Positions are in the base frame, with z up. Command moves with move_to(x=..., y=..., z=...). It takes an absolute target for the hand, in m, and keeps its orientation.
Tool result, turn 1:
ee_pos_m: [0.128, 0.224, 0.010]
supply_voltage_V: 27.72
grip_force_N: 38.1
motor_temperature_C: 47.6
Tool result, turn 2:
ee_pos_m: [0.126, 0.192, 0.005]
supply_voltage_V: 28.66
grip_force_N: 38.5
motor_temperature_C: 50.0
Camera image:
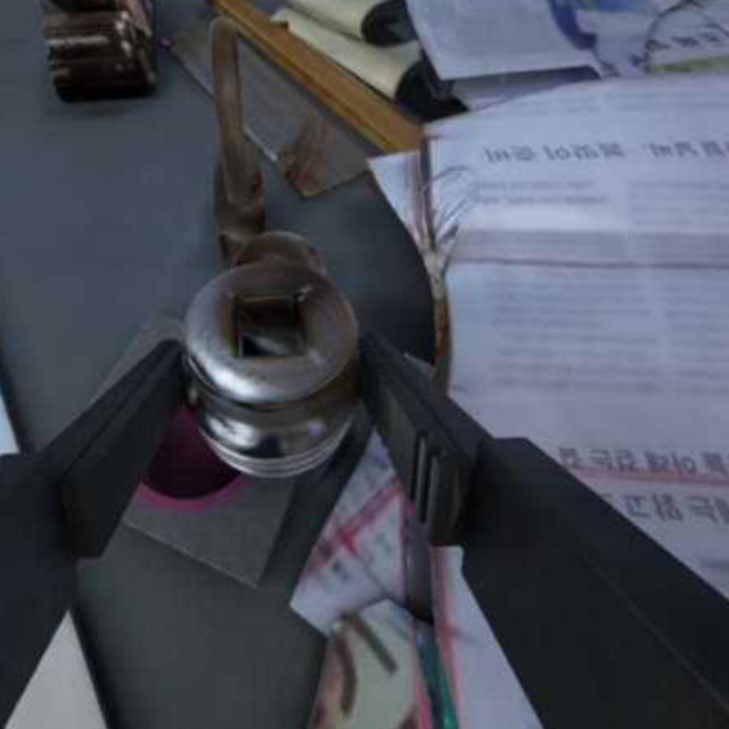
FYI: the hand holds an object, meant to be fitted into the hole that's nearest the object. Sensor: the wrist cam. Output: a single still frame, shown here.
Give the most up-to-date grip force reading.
38.5 N
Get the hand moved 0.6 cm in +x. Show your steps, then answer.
Now at [0.126, 0.192, 0.005]
Move by [0.006, 0.000, 0.000]
x: 0.126 + 0.006 = 0.132
y: 0.192 + 0.000 = 0.192
z: 0.005 + 0.000 = 0.005
=> move_to(x=0.132, y=0.192, z=0.005)
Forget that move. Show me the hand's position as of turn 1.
[0.128, 0.224, 0.010]
